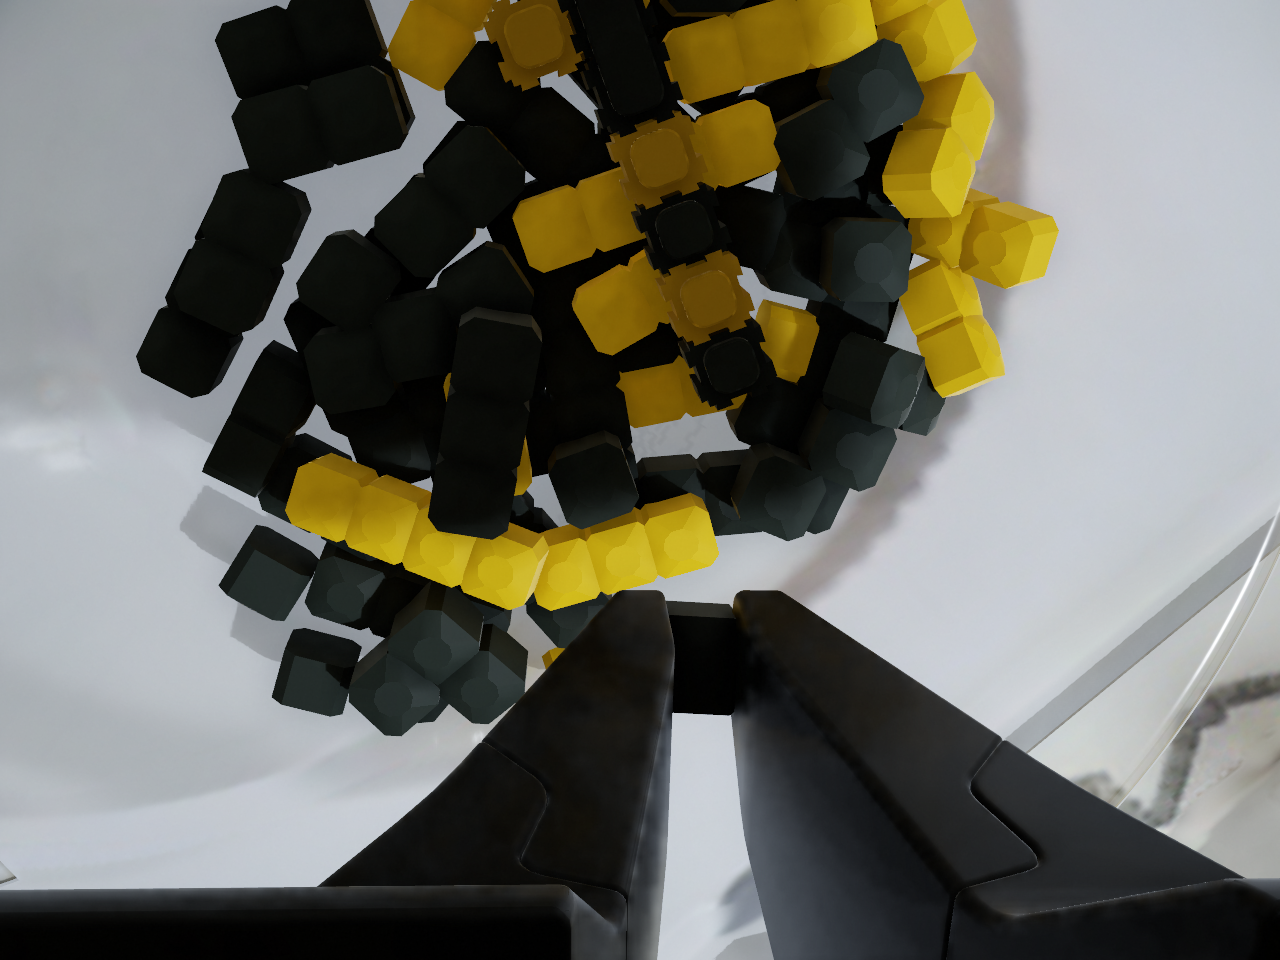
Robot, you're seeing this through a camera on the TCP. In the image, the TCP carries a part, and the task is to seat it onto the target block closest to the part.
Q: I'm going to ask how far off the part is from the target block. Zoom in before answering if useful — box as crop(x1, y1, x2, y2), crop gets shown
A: crop(430, 360, 890, 820)
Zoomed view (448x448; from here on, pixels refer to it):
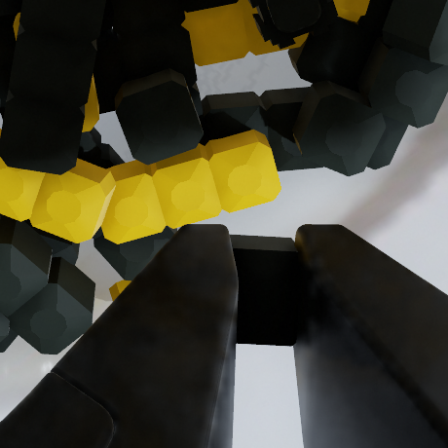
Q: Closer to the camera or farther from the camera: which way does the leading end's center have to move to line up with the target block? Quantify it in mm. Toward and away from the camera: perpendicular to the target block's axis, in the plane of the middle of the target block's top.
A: 1 mm farther
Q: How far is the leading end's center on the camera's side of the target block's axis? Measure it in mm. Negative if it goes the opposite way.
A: 1
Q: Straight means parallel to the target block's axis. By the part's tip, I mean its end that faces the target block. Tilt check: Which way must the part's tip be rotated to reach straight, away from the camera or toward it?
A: The tip must be rotated 10.5° toward the camera.
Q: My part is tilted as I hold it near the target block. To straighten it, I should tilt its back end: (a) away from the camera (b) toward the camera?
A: a
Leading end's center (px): x=256, y=280
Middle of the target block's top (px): x=189, y=196
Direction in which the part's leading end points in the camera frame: [-0.05, -0.10, 0.99]
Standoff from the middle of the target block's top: 28 mm
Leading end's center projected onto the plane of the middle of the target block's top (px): x=225, y=181
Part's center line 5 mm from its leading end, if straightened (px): x=263, y=303
